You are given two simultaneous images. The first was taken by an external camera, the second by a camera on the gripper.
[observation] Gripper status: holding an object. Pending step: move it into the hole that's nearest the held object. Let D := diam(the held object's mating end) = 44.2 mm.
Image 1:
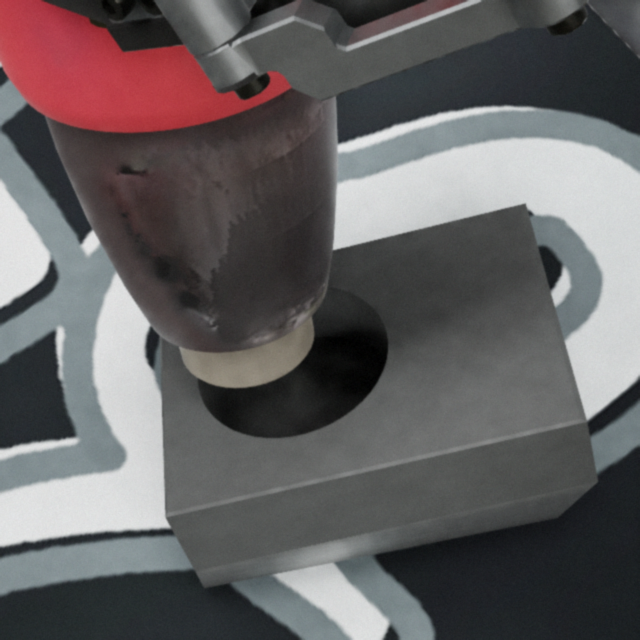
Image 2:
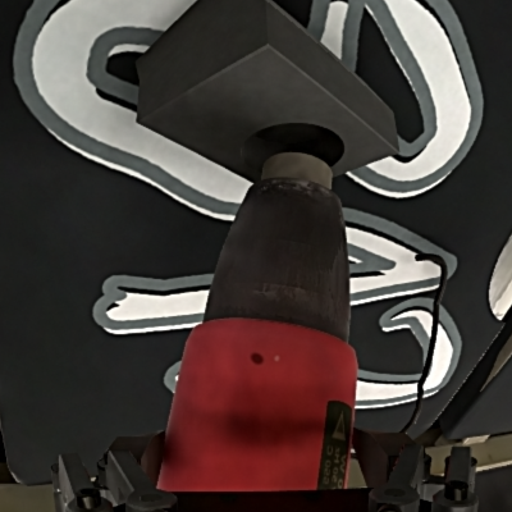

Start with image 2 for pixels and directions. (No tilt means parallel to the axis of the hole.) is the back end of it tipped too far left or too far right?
left
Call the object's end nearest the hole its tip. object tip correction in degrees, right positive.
-10
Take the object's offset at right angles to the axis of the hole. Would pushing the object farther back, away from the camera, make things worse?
Yes
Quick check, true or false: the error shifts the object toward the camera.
False
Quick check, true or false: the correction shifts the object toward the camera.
True
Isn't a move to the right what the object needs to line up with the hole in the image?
No
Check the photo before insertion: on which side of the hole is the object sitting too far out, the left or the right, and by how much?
The right, 1.8 mm
